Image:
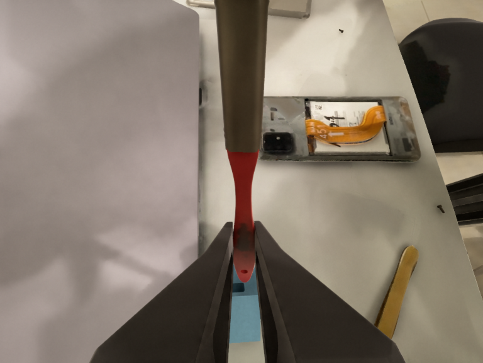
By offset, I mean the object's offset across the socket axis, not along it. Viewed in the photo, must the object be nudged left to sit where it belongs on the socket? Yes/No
Yes
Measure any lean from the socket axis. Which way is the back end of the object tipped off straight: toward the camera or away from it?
The back end is tipped toward the camera.
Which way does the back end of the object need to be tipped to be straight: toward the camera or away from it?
The back end needs to be tipped away from the camera.
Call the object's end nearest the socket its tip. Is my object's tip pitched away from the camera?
Yes.
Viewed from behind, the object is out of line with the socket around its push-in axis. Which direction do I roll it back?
Counterclockwise
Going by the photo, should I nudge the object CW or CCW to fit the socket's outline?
Nudge it 7.2° CCW.
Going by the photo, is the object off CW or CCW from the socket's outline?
It's off 7.2° CW.
